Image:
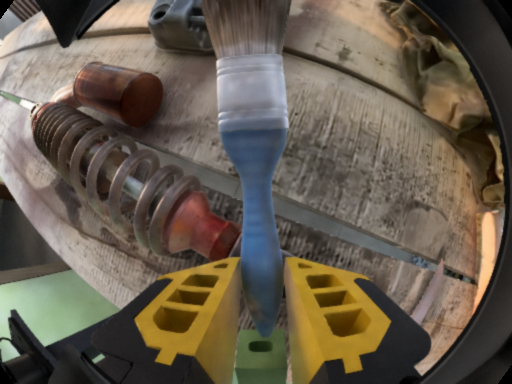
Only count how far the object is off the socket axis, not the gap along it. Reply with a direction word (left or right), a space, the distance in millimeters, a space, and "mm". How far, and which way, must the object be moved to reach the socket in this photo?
left 2.8 mm
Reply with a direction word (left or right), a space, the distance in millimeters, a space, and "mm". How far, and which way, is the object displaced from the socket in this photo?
right 2.8 mm
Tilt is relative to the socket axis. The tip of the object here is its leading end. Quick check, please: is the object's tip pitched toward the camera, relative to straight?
Yes
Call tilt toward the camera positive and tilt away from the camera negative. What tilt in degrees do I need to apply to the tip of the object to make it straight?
-4°
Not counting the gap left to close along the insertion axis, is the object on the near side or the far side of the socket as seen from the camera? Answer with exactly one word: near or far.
far
